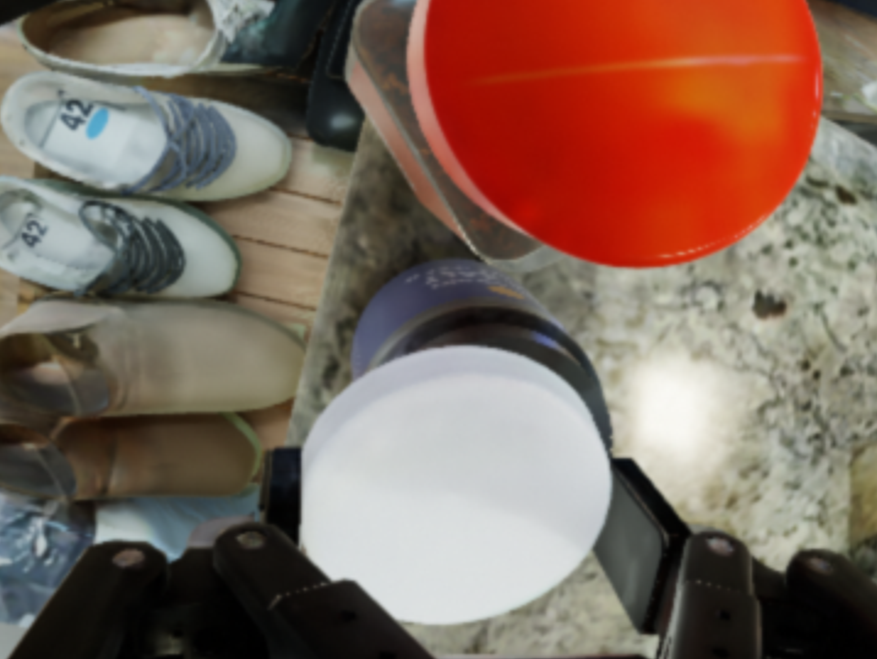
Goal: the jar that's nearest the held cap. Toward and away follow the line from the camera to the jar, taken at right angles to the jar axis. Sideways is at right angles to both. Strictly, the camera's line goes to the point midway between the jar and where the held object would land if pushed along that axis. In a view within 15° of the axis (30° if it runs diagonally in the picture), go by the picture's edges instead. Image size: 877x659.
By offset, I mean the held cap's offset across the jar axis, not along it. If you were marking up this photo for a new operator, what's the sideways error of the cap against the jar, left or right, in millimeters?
Left, 11 mm
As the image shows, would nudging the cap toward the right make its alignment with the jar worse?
No
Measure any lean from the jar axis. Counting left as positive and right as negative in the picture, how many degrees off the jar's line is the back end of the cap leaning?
5°
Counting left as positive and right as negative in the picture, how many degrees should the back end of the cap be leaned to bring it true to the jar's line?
-5°
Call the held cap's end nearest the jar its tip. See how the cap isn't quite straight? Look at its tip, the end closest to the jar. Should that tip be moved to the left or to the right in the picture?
Left
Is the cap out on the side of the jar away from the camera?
No
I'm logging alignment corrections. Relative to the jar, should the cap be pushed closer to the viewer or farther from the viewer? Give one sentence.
It should be pushed farther from the viewer.
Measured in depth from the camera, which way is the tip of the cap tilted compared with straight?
Toward the camera
